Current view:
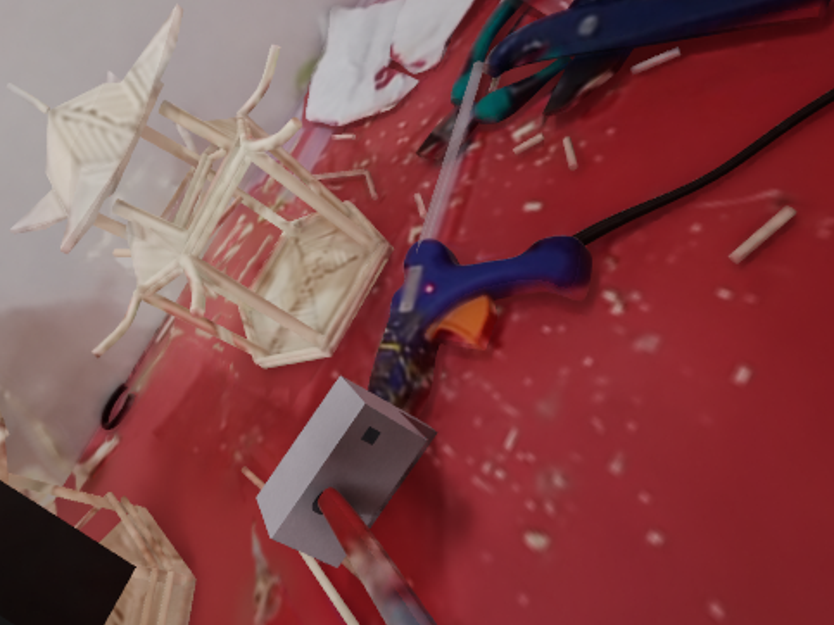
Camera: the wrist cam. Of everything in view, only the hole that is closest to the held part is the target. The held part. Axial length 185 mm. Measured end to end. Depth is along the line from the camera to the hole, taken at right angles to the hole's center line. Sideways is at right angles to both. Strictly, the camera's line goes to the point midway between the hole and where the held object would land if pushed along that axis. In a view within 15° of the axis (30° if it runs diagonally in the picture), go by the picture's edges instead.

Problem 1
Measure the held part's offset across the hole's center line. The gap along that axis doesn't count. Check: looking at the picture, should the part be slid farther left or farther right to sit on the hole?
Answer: Farther left
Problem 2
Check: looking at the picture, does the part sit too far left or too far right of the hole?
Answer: Too far right
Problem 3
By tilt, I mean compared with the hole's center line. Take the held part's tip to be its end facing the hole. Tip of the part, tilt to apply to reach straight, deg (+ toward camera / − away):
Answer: -5°
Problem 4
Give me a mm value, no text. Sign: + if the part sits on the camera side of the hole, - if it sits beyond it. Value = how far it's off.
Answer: 4.3
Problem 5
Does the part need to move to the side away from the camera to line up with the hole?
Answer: Yes
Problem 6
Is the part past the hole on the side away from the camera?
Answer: No
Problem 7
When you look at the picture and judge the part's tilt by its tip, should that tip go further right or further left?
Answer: The tip should go further right.
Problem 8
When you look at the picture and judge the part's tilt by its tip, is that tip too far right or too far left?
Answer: The tip is too far left.
